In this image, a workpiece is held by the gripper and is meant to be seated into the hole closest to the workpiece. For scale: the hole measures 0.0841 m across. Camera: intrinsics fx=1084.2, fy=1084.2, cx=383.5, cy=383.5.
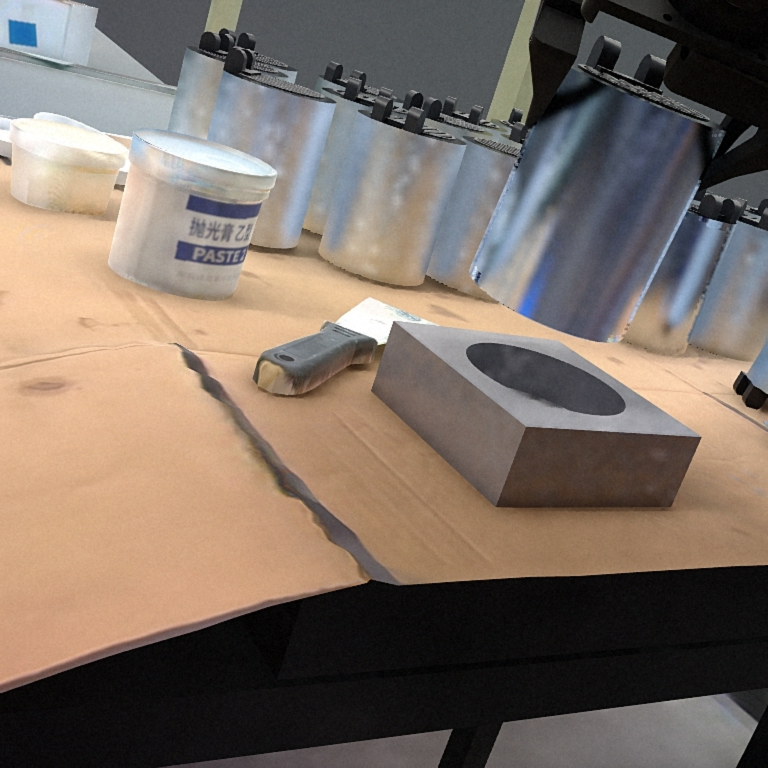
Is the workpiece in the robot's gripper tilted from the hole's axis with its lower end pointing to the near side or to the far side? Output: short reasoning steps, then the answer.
If it were straight, the workpiece would be seen about 78° from end-on
It's seen about 75° from end-on
Its back end leans 78 - 75 = 3° to the near side, so its lower end points to the far side
So: far side

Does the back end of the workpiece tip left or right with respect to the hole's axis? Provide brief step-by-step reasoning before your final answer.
Lower end at (546, 302)
50 mm back along its center line: (588, 209)
If it were straight, that would be at (581, 206)
The difference has a component of 8.1 px right
At about 2.09 px/mm, that's 8.1 / 2.09 = 3.9 mm
Its back end leans asin(3.9 / 50) = 4° that way, so its lower end points left
So: right

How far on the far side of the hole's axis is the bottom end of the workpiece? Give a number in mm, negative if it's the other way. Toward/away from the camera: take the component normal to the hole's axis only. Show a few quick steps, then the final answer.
Lower end at (546, 302), hole at (545, 377)
Gap along the axis ≈ 35.1 mm
Pushed straight in, it lands at (522, 365)
Its miss has a component of 2.9 px to the far side
Scale that way ≈ 0.54 px/mm
Offset = 2.9 / 0.54 = 5.4 mm
So: 5.4

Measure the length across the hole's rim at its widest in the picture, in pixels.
169 px

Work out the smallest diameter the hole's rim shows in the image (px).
46 px

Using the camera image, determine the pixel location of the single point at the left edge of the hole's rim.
(466, 348)

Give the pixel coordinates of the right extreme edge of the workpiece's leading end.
(623, 336)

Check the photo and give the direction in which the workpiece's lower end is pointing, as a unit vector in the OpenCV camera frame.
[-0.35, 0.86, 0.37]
